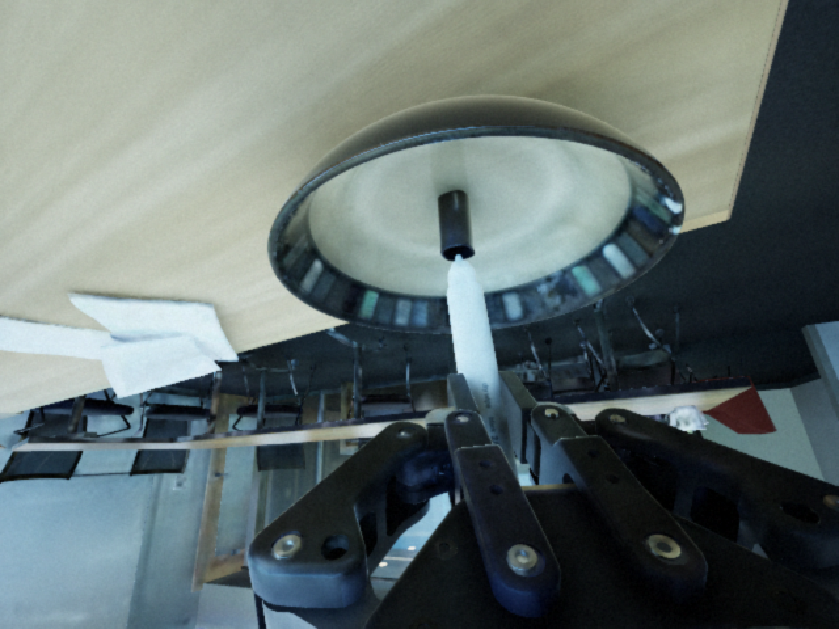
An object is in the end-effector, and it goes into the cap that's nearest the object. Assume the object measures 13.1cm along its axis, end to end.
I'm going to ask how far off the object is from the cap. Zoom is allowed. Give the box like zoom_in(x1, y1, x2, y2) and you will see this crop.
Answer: zoom_in(400, 190, 540, 330)
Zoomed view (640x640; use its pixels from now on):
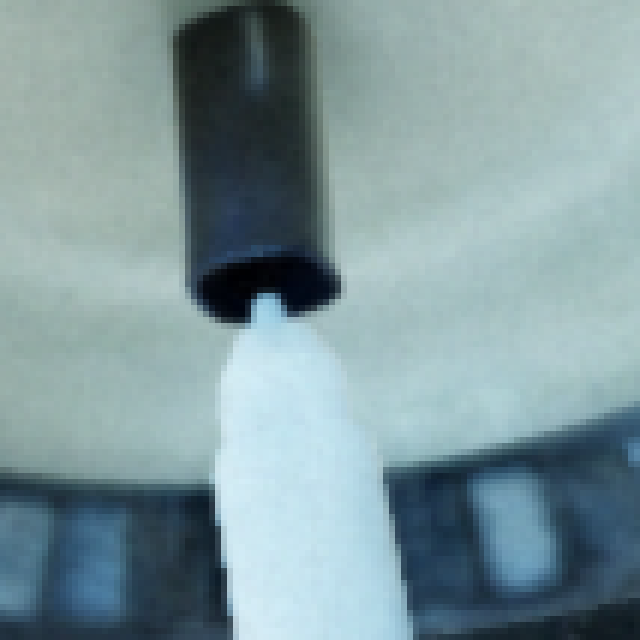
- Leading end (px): (266,300)
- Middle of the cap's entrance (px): (264,287)
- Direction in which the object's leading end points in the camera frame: [-0.07, -0.84, 0.54]
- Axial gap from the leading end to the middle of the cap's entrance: 2.5 mm
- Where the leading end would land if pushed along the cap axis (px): (264,281)
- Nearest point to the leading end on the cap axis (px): (266,306)

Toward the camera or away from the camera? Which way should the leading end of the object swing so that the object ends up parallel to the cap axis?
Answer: Toward

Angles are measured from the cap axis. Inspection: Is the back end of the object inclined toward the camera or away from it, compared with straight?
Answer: The back end is inclined 12° toward the camera.

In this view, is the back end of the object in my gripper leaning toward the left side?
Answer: No

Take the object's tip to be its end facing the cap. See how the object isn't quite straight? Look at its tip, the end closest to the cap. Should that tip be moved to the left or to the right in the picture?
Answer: Right

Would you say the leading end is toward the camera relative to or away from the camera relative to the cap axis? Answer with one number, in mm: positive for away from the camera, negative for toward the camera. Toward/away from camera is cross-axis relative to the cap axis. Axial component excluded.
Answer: -1.6

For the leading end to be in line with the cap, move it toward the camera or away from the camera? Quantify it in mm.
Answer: 1.6 mm away
